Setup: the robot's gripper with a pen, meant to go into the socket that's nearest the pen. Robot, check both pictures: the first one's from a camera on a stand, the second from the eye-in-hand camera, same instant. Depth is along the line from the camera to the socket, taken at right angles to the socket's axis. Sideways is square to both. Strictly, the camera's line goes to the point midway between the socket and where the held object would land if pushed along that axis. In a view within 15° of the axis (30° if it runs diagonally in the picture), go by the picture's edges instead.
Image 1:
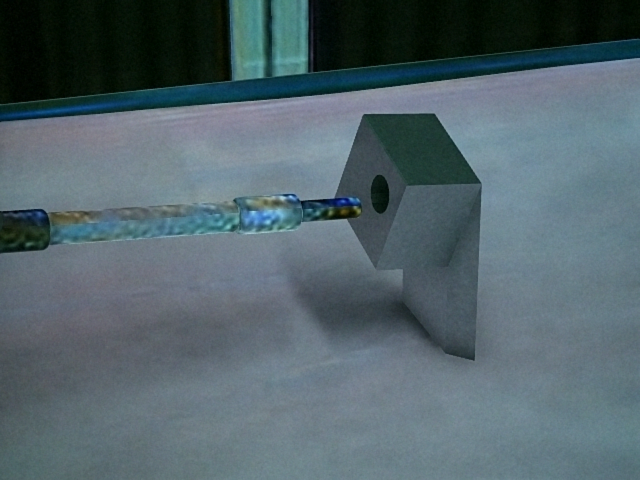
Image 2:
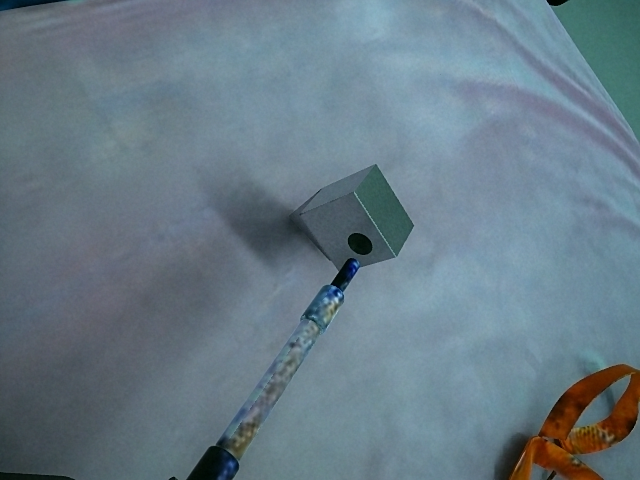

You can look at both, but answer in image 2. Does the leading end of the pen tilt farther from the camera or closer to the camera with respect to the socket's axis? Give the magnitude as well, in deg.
closer, 2°
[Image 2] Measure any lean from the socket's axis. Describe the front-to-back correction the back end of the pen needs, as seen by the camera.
Leaning toward the camera
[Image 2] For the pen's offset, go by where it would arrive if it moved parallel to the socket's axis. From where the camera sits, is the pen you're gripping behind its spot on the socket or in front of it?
Behind
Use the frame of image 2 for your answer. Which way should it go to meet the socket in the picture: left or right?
Left
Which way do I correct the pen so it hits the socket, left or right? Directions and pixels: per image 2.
left
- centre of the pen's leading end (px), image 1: (358, 207)
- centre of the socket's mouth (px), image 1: (379, 194)
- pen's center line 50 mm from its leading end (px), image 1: (191, 219)
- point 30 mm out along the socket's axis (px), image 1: (283, 197)
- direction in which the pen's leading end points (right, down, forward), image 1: [0.90, -0.07, 0.43]
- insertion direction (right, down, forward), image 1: [0.90, -0.04, 0.44]
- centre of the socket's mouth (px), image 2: (359, 244)
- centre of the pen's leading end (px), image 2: (354, 262)
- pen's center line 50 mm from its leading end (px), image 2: (294, 352)
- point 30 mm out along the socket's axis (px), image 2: (329, 290)
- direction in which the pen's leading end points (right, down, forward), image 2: [0.45, -0.58, 0.68]
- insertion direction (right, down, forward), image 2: [0.44, -0.57, 0.70]
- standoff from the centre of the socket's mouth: 0.0078 m
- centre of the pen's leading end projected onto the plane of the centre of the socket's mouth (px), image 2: (361, 251)
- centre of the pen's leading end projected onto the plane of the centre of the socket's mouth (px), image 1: (382, 206)
